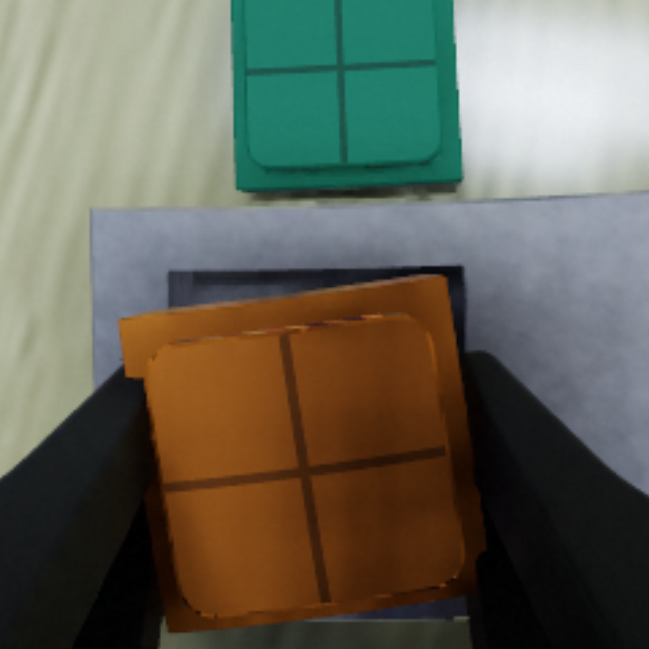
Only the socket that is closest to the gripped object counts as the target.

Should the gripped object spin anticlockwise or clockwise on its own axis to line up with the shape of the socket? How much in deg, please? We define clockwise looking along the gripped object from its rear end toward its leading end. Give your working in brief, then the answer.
Across its leading end, its midline runs from x=167, y=449 to x=448, y=411
Matched to the socket, that would run from x=165, y=433 to x=449, y=427
So it's rolled about 7° anticlockwise
Answer: clockwise, 7°

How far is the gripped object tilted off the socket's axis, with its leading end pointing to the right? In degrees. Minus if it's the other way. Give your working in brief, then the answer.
Leading end at x=307, y=432
20 mm back along its center line: x=305, y=464
If it were straight, that would be at x=282, y=469
The difference has a component of 22.4 px to the right
At about 10.61 px/mm, that's 22.4 / 10.61 = 2.1 mm
Its rear end leans asin(2.1 / 20) = 6° that way, so its leading end points to the left
Answer: -6

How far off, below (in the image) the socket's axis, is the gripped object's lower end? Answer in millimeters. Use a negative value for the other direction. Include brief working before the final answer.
Leading end at x=307, y=432, socket at x=318, y=417
Gap along the axis ≈ 7.4 mm
Pushed straight in, it lands at x=314, y=421
Its miss has a component of 4.0 px toward the bottom of the picture
Scale that way ≈ 8.17 px/mm
Offset = 4.0 / 8.17 = 0.5 mm
Answer: 0.5

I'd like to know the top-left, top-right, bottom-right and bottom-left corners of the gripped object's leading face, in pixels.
x=147, y=310, x=427, y=273, x=468, y=544, x=189, y=582

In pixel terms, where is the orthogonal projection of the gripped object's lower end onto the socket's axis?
x=311, y=428
